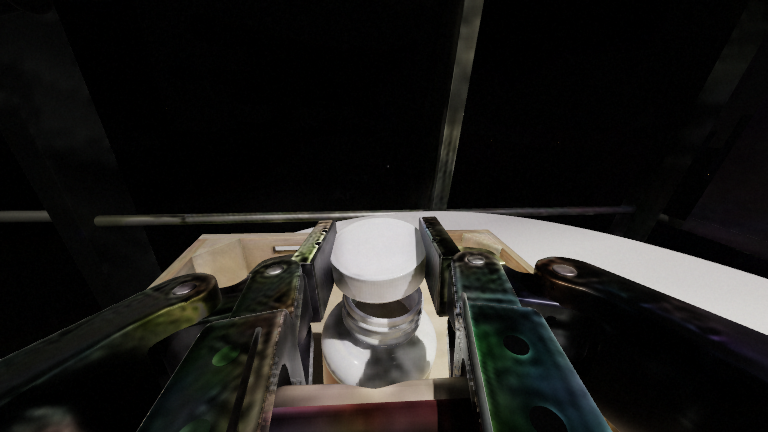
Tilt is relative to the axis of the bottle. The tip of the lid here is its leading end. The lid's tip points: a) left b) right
b

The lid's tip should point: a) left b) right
a

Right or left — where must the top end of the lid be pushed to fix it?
It must be pushed to the right.

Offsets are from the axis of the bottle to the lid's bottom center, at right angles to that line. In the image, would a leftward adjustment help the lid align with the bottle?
No

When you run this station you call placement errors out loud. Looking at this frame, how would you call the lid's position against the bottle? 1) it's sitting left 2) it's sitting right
1

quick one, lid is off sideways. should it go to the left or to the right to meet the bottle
to the right

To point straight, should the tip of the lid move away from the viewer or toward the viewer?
toward

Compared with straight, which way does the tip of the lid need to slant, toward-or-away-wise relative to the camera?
Toward the camera

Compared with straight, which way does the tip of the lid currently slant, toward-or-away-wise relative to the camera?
Away from the camera
